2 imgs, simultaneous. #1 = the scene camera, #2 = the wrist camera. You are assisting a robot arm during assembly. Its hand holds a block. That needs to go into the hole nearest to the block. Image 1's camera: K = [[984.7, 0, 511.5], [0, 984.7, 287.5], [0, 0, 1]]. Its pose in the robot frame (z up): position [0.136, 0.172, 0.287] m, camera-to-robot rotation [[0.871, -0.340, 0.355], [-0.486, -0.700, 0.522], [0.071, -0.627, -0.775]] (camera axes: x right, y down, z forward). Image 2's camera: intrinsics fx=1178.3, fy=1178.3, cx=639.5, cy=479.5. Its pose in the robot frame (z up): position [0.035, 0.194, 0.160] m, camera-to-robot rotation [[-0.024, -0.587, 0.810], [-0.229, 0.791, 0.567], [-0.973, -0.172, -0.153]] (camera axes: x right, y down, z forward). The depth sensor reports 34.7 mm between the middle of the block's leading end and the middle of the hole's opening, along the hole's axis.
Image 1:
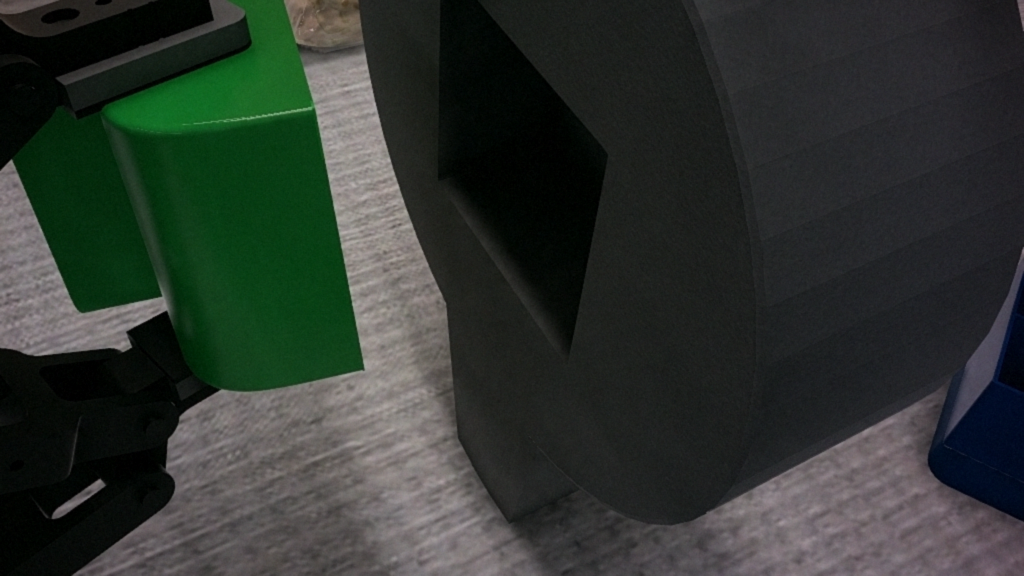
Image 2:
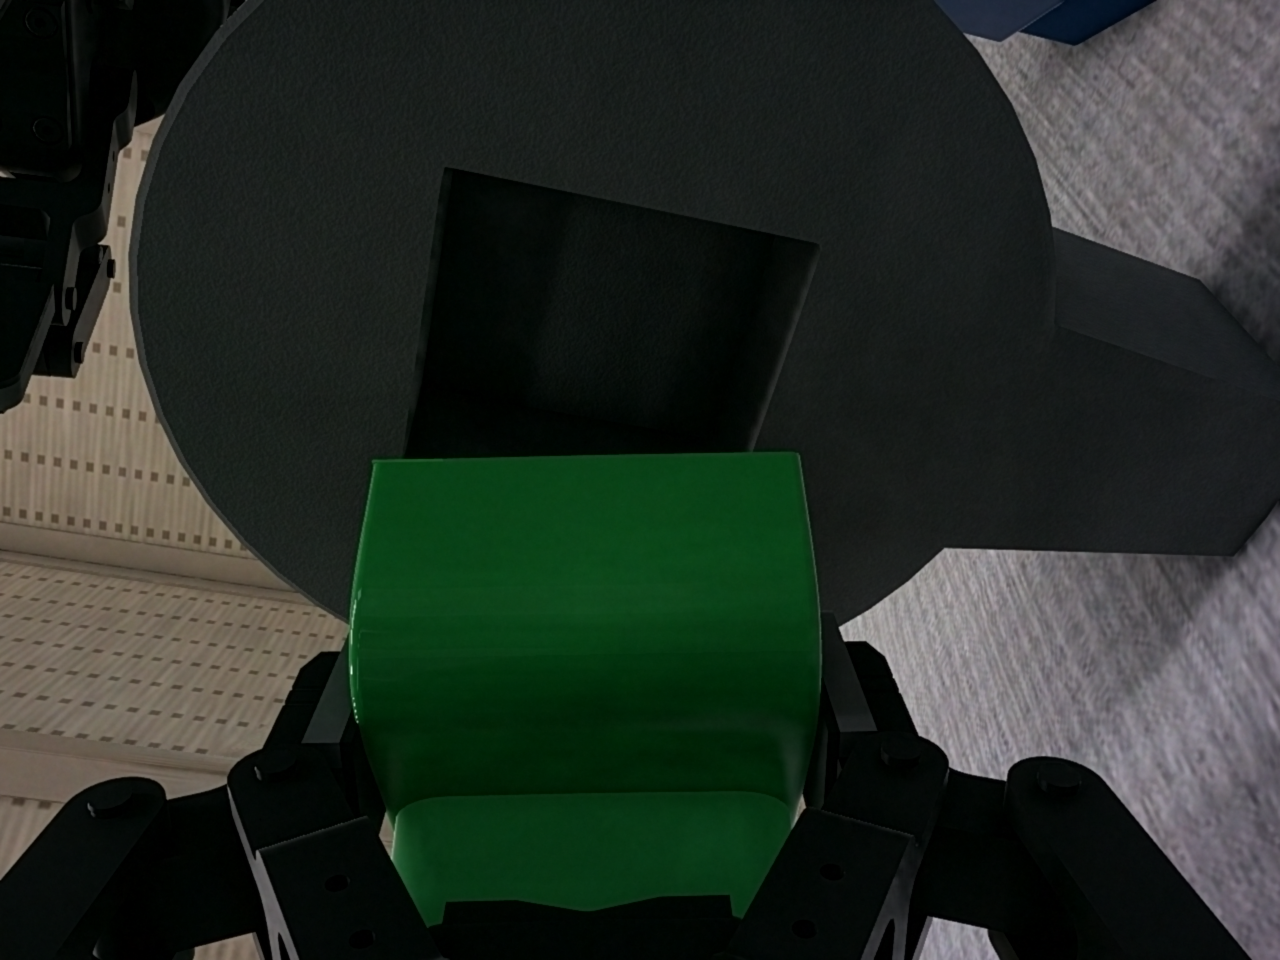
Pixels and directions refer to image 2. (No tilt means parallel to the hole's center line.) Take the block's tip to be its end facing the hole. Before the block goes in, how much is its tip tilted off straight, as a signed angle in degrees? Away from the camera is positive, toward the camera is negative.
-13°

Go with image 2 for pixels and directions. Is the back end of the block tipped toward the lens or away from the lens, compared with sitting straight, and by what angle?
Away from the lens, 13°

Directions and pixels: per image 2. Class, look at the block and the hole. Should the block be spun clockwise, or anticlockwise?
clockwise

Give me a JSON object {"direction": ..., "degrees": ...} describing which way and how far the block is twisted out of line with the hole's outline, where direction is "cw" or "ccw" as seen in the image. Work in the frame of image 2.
{"direction": "ccw", "degrees": 13}

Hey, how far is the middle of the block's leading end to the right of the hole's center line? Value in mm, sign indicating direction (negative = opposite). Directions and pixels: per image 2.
-0.6

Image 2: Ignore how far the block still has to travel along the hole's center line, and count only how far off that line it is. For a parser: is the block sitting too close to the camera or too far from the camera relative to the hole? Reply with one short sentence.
It is too far from the camera.

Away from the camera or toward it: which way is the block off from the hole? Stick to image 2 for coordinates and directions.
away

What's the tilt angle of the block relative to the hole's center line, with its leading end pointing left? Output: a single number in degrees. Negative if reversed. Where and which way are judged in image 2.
0

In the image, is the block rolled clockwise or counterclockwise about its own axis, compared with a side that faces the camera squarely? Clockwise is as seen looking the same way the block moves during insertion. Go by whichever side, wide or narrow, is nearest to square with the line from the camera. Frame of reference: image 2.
Counterclockwise
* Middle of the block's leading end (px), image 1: (320, 169)
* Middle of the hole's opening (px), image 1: (506, 170)
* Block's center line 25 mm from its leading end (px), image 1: (202, 192)
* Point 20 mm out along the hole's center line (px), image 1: (422, 198)
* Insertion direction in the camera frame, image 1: [0.87, -0.34, 0.35]
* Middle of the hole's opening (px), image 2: (598, 371)
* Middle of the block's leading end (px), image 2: (592, 583)
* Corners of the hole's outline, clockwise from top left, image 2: (442, 164), (824, 244), (723, 536), (398, 482)
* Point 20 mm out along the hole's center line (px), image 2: (597, 432)
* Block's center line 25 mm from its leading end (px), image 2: (591, 715)
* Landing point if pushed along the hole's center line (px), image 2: (593, 463)
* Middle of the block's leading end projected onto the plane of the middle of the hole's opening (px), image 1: (462, 124)
